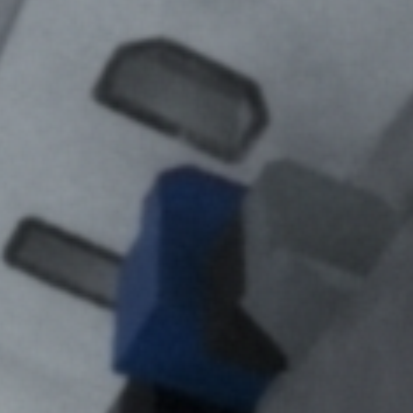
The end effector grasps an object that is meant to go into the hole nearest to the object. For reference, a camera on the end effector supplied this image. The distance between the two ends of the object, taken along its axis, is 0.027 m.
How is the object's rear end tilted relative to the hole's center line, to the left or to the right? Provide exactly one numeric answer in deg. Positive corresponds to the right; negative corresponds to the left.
7
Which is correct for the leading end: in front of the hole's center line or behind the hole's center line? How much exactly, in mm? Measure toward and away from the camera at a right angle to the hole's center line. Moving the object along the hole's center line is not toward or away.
3.1 mm behind
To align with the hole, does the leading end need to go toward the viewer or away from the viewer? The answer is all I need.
Toward
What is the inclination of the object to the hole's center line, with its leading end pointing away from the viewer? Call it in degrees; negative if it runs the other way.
-1
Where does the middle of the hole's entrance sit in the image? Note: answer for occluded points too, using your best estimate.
(187, 98)
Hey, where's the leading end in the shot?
(220, 202)
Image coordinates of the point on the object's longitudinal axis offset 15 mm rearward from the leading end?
(221, 288)
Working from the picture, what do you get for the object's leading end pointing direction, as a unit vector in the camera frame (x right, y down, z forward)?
[-0.01, -0.65, 0.76]
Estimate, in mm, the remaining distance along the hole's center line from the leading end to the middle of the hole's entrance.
16.6 mm
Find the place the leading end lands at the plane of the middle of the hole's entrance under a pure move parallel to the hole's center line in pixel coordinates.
(233, 126)
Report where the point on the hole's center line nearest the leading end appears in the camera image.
(169, 172)
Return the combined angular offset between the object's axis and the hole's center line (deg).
7
